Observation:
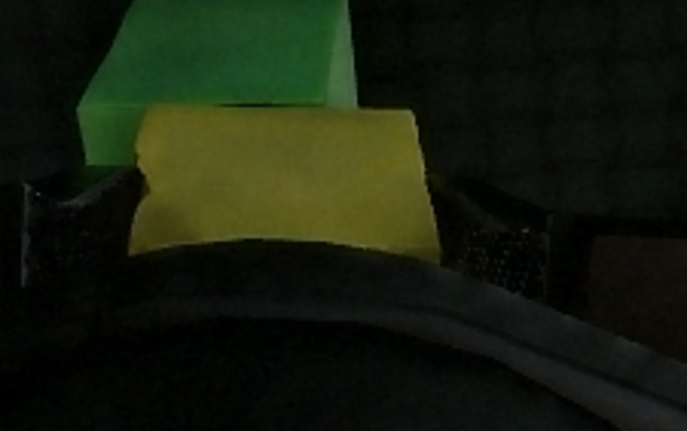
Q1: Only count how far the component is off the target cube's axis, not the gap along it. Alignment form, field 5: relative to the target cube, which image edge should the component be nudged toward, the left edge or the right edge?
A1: Left edge
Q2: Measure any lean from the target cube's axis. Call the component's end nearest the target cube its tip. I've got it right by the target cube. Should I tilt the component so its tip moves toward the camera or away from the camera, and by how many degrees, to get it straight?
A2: Tip toward the camera, 10°
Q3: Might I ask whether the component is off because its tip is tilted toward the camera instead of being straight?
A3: No
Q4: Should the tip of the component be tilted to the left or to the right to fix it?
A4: The tip should be tilted to the right.
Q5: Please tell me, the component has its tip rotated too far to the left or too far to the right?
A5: Too far to the left.
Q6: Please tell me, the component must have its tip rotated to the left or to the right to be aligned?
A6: To the right.
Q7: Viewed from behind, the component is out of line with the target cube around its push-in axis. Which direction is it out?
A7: Clockwise
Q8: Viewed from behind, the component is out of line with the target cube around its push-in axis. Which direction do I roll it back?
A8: Counterclockwise
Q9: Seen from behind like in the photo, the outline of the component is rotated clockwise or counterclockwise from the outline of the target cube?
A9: clockwise
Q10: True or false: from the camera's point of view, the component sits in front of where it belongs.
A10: True
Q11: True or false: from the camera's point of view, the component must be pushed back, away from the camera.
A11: True
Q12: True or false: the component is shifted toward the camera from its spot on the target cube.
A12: True
